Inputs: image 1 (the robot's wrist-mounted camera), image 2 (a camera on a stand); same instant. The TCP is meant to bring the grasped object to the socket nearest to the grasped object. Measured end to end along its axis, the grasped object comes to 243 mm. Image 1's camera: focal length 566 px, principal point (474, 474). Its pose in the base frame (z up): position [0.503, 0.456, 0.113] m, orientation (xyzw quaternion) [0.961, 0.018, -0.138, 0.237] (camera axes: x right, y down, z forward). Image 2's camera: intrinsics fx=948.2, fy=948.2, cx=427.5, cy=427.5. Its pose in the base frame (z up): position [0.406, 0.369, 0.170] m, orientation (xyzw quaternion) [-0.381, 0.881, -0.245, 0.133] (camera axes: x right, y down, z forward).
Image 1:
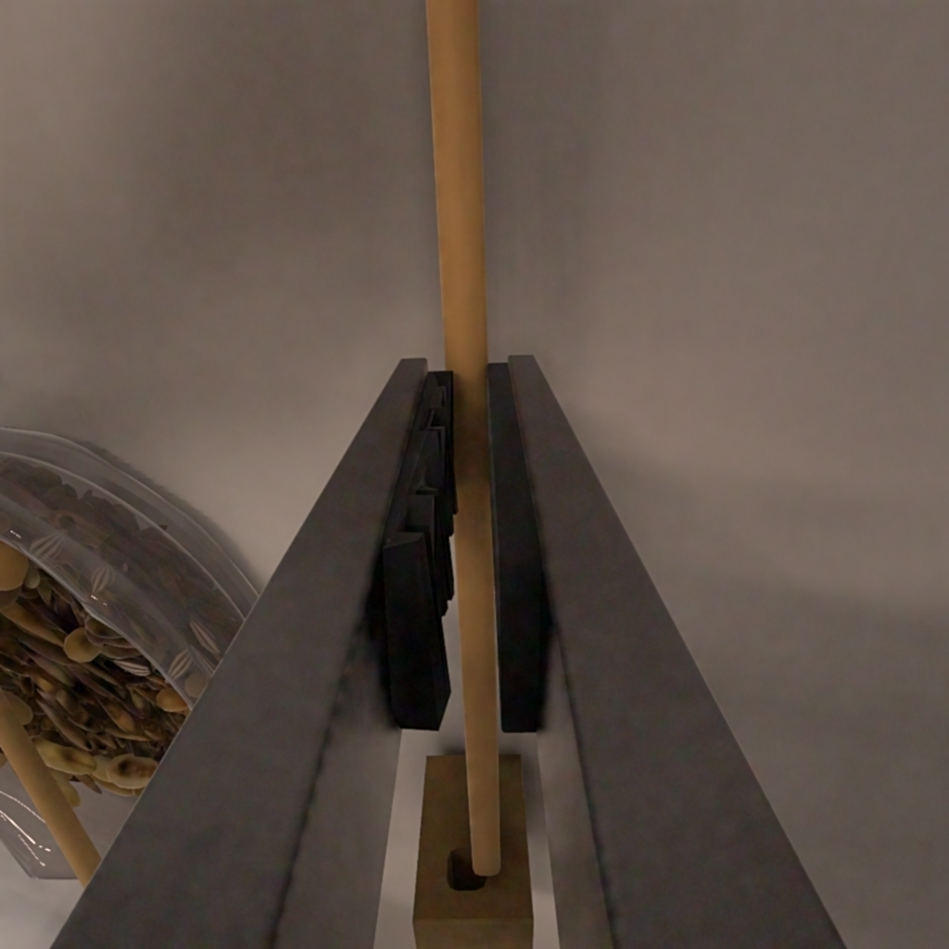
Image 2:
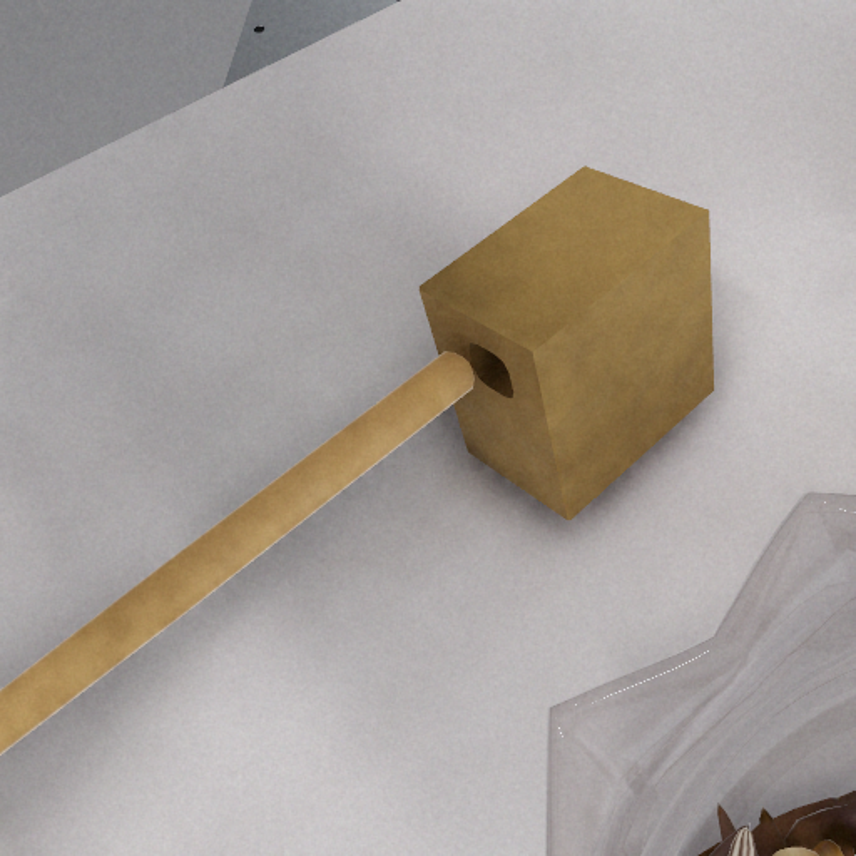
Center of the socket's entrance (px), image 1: (466, 868)
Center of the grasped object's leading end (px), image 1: (486, 862)
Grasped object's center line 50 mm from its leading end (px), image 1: (481, 732)
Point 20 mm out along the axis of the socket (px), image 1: (463, 821)
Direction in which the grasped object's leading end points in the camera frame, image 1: [0.03, 0.88, 0.47]
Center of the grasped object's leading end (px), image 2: (462, 366)
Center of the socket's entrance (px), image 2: (491, 370)
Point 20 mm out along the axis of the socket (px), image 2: (405, 438)
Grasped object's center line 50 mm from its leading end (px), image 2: (234, 542)
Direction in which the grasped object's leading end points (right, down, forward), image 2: [0.74, -0.58, 0.34]
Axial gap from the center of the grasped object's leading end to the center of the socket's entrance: 2.2 mm
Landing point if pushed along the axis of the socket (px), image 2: (471, 359)
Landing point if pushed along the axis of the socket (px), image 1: (486, 867)
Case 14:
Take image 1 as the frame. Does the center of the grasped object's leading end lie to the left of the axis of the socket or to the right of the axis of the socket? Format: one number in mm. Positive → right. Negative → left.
+5.1
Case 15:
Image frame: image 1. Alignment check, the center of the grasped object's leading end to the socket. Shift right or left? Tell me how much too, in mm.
Left, 5.1 mm
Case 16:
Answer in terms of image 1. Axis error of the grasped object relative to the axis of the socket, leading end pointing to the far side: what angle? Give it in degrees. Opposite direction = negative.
+1
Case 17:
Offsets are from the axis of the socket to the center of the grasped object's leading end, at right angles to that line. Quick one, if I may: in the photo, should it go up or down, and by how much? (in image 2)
Down, 3.6 mm
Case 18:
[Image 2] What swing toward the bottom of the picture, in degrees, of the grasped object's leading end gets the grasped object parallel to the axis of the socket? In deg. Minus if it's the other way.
0
